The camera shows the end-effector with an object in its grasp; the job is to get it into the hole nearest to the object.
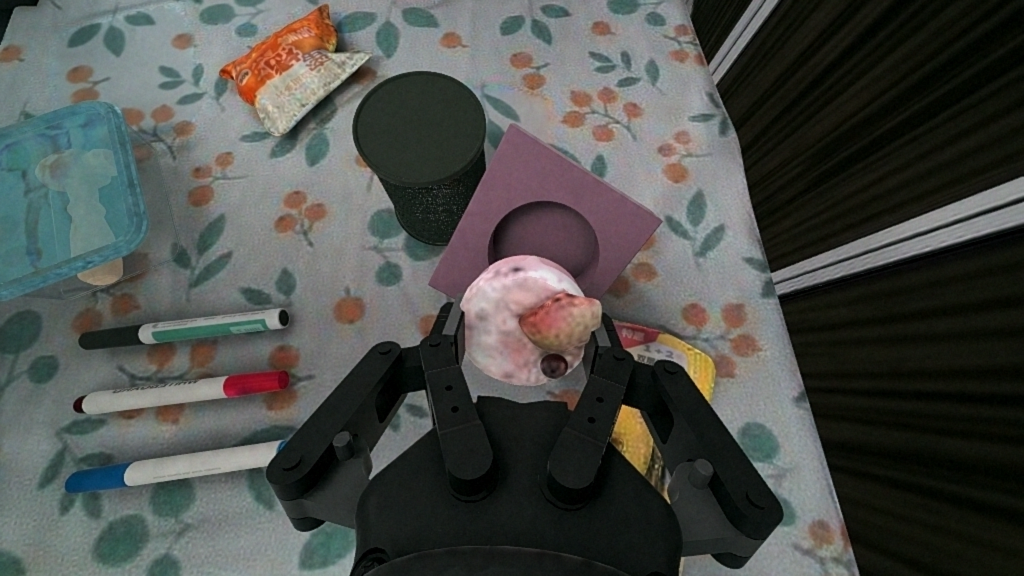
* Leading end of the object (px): (526, 306)
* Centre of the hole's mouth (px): (542, 256)
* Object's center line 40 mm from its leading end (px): (520, 351)
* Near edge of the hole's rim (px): (547, 200)
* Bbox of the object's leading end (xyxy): [471, 254, 582, 351]
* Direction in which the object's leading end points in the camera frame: [0.09, -0.46, 0.88]
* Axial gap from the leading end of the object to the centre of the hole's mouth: 34.8 mm
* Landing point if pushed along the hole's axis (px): (529, 280)

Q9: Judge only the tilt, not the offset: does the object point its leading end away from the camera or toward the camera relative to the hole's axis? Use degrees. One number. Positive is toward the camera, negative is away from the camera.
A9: +1

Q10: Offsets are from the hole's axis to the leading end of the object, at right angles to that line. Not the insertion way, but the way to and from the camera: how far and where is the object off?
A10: 16.5 mm too far from the camera
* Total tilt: 1°
